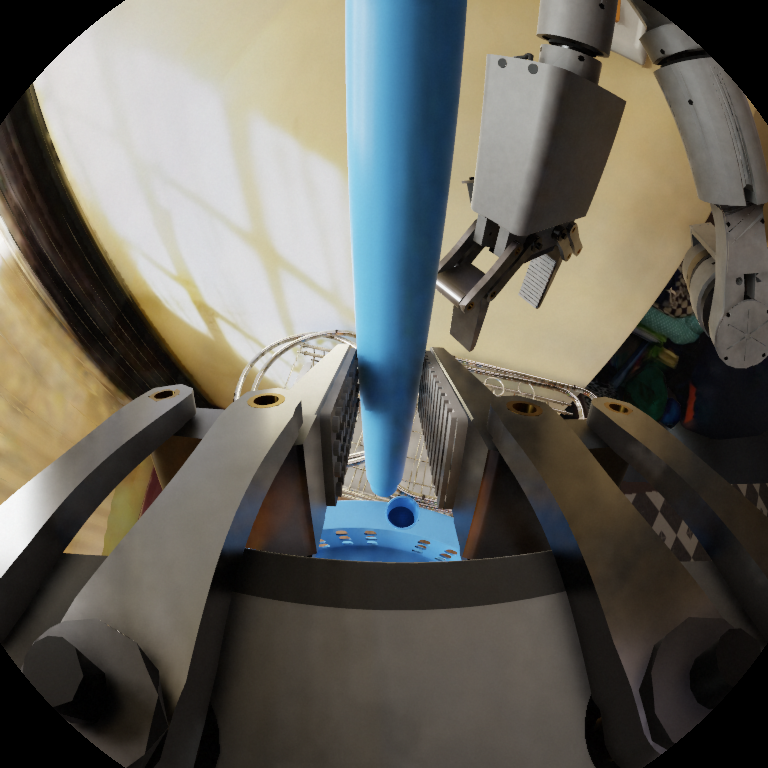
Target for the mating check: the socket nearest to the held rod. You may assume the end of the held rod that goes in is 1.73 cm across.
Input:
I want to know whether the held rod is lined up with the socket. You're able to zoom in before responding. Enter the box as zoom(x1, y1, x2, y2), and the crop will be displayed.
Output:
zoom(320, 430, 460, 570)
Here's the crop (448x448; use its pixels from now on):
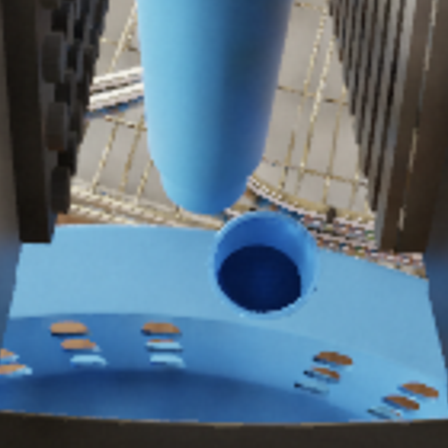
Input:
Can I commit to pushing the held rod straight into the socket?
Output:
Not yet. Tilt the held rod's top 5° toward the bottom of the picture, pivoting on its lower end. Shift the held rod 11.7 mm to the right and 17.1 mm toward the bottom of the picture. Then guide it straight in.
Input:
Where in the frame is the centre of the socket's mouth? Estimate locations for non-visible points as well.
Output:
[264, 265]
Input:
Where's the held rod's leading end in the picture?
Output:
[204, 174]
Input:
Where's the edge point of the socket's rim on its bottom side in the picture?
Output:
[265, 312]
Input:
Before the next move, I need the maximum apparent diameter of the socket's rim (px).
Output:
99 px
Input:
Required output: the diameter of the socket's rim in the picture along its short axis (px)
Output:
94 px
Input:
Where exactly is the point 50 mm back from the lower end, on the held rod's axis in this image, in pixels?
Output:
[211, 60]
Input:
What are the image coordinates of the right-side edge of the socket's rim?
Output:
[313, 263]
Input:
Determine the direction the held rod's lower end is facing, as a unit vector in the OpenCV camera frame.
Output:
[-0.02, 0.62, 0.78]
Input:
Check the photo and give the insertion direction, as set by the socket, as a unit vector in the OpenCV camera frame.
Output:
[0.00, 0.55, 0.83]
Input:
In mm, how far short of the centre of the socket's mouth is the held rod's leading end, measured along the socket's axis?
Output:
Hard to tell when looking along the axis: roughly 0 to 15 mm. A side view would settle it.
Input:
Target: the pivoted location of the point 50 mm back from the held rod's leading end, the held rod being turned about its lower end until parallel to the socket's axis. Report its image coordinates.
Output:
[203, 86]
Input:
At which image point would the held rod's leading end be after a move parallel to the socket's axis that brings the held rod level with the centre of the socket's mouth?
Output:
[205, 183]
